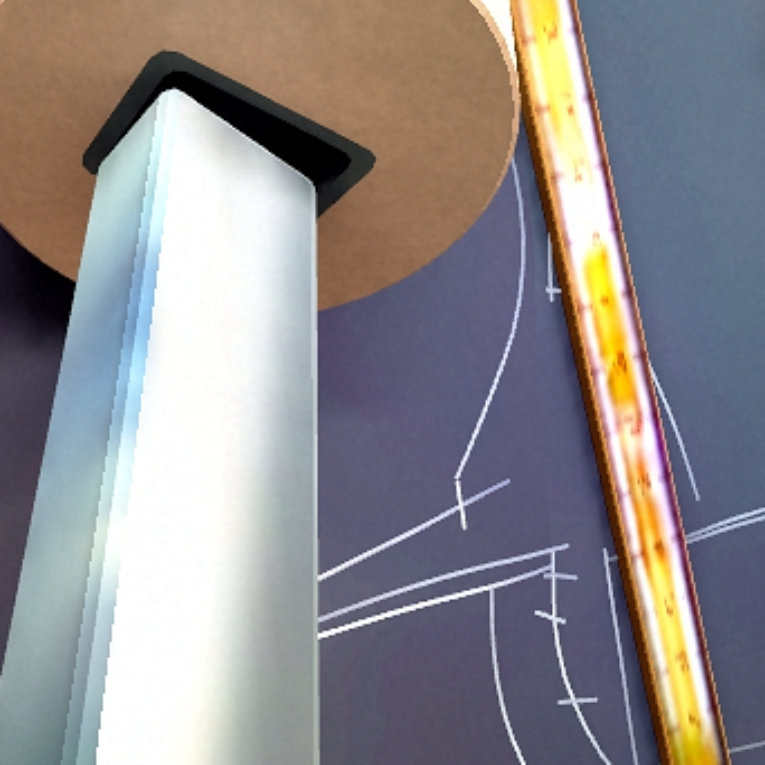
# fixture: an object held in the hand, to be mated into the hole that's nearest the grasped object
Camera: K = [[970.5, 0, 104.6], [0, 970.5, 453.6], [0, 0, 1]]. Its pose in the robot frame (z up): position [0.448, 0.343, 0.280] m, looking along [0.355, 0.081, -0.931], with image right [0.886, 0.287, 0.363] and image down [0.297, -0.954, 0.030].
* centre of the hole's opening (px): [225, 162]
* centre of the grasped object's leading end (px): [206, 172]
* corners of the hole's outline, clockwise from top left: [172, 64], [358, 158], [268, 241], [99, 165]
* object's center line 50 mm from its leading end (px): [190, 343]
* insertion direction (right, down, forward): [0.11, -0.88, 0.46]
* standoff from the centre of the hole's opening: 0.54 cm
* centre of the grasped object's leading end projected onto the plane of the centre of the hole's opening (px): [208, 154]
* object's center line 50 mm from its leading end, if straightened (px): [190, 364]
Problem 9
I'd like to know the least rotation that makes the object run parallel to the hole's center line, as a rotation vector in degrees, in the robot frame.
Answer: [7, 2, 4]
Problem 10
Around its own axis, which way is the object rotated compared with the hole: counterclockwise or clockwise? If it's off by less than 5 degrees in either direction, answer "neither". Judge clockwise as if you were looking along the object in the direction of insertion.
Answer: clockwise
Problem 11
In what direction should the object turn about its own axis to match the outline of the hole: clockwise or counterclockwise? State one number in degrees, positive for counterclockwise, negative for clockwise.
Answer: 6
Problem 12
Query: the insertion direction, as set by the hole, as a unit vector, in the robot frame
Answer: [0.00, 0.91, -0.41]
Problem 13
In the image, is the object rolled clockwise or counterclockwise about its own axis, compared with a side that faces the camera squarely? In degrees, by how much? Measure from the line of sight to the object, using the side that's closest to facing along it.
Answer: clockwise, 34 degrees
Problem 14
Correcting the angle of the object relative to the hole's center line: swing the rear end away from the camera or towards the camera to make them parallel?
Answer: away
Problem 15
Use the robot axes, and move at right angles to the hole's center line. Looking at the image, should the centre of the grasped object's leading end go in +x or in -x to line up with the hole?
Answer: +x
